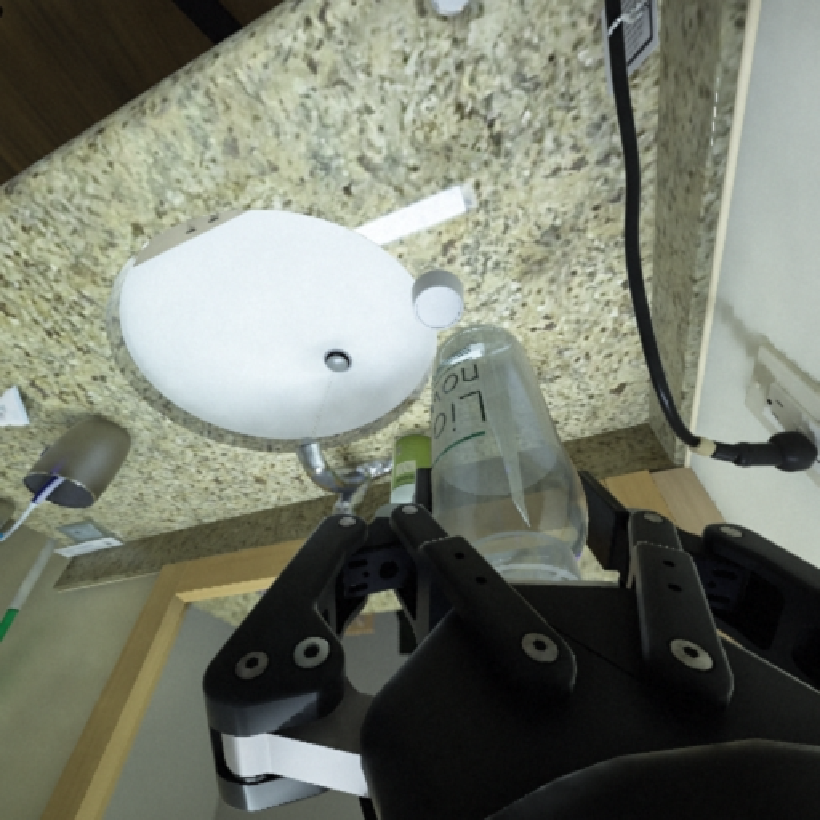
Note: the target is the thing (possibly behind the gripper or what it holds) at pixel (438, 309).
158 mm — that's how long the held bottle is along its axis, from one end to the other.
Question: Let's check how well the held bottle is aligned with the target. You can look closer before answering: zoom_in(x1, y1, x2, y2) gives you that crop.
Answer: zoom_in(320, 260, 650, 590)
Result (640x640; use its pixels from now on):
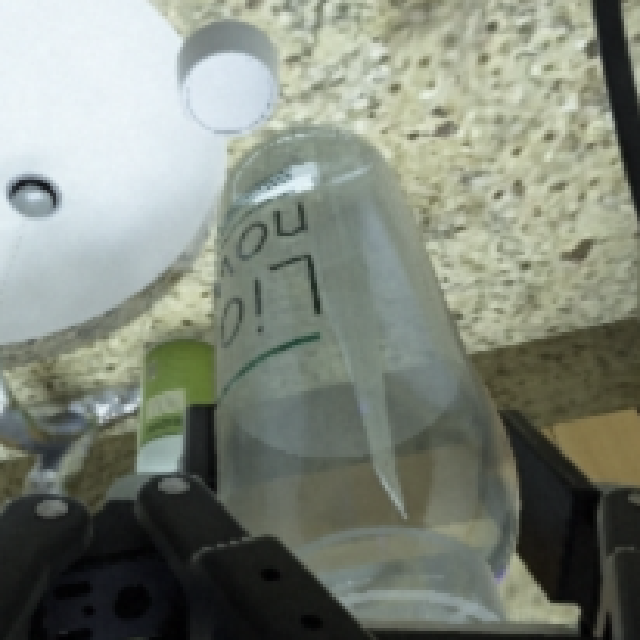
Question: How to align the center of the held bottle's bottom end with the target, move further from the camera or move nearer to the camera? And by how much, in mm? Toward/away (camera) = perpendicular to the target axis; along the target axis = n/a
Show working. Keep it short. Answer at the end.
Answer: Leading end at x=306, y=201, target at x=229, y=96
Gap along the axis ≈ 36.7 mm
Pushed straight on, it lands at x=295, y=138
Its miss has a component of 52.0 px further from the camera
Scale that way ≈ 2.54 px/mm
Offset = 52.0 / 2.54 = 20.5 mm
So: 20.5 mm nearer
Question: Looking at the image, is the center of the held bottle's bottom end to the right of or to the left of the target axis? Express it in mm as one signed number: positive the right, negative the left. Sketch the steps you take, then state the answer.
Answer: Leading end at x=306, y=201, target at x=229, y=96
Gap along the axis ≈ 36.7 mm
Pushed straight on, it lands at x=295, y=138
Its miss has a component of 59.7 px to the right
Scale that way ≈ 2.93 px/mm
Offset = 59.7 / 2.93 = 20.4 mm
So: +20.4
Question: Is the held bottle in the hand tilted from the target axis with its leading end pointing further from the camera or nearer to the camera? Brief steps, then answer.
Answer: Leading end at x=306, y=201
50 mm back along its center line: x=324, y=301
If it were straight, that would be at x=327, y=314
The difference has a component of 12.7 px nearer to the camera
At about 2.62 px/mm, that's 12.7 / 2.62 = 4.8 mm
Its rear end leans asin(4.8 / 50) = 6° that way, so its leading end points further from the camera
So: further
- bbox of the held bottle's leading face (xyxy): [221, 122, 394, 270]
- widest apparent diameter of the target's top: 99 px
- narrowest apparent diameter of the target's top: 87 px
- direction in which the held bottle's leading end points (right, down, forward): [0.04, -0.62, 0.78]
